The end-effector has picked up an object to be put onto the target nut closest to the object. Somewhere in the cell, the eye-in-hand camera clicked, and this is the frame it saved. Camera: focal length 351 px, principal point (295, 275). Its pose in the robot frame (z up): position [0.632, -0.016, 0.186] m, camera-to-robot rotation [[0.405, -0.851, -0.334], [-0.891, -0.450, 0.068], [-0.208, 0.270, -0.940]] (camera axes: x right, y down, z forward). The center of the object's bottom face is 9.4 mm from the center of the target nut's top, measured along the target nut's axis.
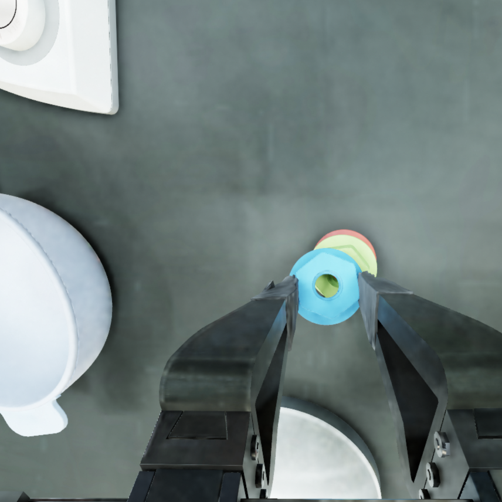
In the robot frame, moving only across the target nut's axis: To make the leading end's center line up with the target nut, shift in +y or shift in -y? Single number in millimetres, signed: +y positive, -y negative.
-3.6
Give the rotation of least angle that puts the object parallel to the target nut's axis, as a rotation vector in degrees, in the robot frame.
[0, -22, 0]
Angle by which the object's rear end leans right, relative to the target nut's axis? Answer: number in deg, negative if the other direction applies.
3
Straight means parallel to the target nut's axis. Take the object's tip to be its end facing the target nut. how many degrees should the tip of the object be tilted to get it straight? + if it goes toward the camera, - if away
+22°
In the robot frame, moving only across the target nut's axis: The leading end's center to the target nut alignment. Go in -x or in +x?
+x
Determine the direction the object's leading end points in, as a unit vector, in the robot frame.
[-0.37, 0.00, -0.93]
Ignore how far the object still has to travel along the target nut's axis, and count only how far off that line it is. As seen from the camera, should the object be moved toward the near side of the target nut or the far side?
near
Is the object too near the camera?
No
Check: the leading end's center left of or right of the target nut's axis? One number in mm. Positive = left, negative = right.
4.1
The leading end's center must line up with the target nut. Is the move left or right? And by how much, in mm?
4.1 mm right
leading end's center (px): (326, 286)
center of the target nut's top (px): (339, 275)
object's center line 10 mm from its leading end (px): (327, 285)
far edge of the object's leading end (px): (313, 322)
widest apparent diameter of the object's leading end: 77 px
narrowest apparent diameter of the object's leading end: 76 px
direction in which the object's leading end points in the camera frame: [0.04, 0.06, 1.00]
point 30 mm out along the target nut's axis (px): (333, 296)
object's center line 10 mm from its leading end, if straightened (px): (323, 293)
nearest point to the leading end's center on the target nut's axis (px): (338, 281)
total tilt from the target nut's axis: 22°
